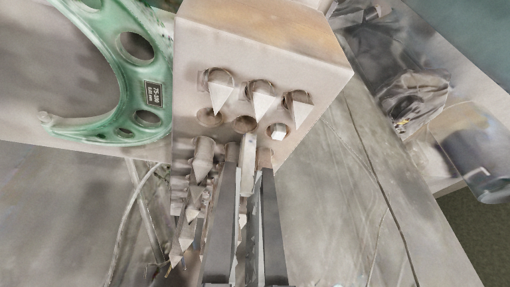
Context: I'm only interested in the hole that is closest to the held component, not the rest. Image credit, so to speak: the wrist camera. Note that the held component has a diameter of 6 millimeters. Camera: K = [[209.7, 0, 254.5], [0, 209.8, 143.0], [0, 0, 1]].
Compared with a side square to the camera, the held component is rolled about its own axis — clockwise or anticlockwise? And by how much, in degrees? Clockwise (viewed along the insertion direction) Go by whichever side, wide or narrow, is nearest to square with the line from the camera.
Hard to tell from this view: probably between 32 degrees clockwise and 5 degrees clockwise. A closer look or another angle would help.

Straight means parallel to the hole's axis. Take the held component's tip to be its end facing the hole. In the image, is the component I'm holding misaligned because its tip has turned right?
Yes

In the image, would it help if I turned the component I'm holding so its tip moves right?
No

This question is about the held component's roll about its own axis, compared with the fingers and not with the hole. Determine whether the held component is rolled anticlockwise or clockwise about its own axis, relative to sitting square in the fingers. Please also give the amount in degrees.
Can't tell exactly from this view: somewhere between 12 degrees clockwise and 16 degrees anticlockwise. I'd look again from closer, or from another side.

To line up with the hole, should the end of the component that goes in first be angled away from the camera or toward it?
away
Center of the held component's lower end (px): [248, 136]
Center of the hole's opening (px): [245, 125]
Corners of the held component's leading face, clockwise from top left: [243, 132], [256, 134], [253, 140], [240, 138]
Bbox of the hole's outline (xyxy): [232, 116, 257, 133]
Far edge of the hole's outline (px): [244, 133]
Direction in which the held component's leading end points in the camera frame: [0.06, -0.89, 0.46]
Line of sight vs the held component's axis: 61 degrees
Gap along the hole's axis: 0.7 cm
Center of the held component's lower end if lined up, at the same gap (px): [244, 136]
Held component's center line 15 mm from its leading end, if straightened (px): [248, 164]
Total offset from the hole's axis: 0.2 cm
